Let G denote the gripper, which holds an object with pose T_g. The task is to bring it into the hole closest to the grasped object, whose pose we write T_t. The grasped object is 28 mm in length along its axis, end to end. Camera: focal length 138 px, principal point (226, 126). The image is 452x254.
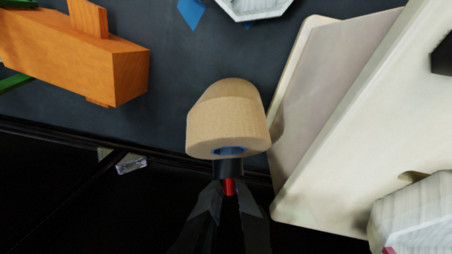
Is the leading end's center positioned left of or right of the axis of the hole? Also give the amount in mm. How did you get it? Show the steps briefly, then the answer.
Leading end at (226, 158), hole at (228, 151)
Gap along the axis ≈ 8.0 mm
Pushed straight in, it lands at (226, 149)
Its miss has a component of 2.6 px left
Scale that way ≈ 1.11 px/mm
Offset = 2.6 / 1.11 = 2.3 mm
So: 2.3 mm left
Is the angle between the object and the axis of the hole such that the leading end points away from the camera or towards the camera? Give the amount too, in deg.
12° towards
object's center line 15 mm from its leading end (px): (228, 176)
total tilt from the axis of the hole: 12°
